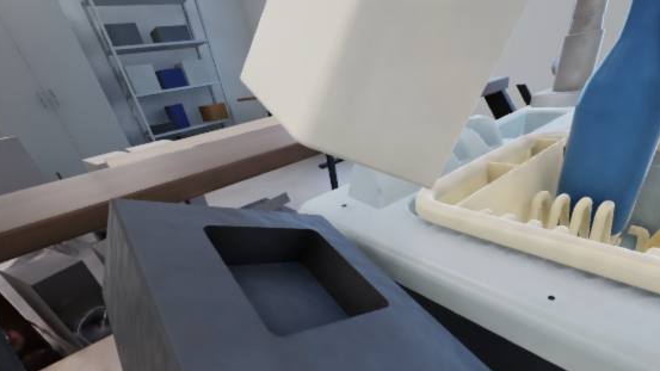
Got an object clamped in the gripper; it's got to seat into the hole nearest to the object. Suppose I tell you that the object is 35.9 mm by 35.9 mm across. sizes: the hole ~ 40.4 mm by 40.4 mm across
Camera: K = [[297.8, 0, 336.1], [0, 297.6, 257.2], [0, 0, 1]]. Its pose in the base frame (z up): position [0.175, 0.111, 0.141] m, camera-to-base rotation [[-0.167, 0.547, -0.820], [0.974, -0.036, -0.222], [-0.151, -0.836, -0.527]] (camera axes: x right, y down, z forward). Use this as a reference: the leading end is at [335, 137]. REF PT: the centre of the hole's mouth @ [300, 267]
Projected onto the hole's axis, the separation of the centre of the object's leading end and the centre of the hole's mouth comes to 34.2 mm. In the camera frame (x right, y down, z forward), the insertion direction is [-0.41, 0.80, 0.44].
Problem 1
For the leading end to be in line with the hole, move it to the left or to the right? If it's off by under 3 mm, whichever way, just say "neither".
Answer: Right

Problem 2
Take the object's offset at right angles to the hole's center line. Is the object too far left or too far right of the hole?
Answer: left

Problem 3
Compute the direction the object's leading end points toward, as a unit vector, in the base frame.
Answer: [0.12, -0.54, -0.83]

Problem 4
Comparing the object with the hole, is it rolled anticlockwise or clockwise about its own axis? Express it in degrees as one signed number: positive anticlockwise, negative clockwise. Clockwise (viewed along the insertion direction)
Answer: -9

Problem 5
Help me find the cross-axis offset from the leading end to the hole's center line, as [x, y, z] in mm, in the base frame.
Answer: [-0.3, 3.9, -2.5]

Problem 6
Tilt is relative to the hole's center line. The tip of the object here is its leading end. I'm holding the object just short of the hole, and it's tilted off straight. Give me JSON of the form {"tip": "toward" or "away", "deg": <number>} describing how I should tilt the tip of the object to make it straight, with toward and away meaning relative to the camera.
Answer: {"tip": "toward", "deg": 2}

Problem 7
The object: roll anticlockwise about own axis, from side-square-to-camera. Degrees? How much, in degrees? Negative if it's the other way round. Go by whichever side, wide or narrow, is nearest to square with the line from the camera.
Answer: 34

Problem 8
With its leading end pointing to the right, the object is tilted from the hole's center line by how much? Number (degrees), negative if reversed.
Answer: -1

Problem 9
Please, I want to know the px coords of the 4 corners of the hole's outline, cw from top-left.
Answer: [199, 224], [314, 229], [392, 305], [273, 339]

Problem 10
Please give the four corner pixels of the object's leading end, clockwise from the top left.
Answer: [235, 83], [354, 134], [435, 192], [296, 145]

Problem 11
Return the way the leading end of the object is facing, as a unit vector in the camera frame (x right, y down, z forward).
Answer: [-0.42, 0.78, 0.46]

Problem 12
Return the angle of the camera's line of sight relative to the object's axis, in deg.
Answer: 82

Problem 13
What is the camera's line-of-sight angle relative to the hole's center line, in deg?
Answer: 59

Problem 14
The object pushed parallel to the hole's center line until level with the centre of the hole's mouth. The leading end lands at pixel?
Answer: [284, 260]

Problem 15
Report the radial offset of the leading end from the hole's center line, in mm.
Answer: 4.7
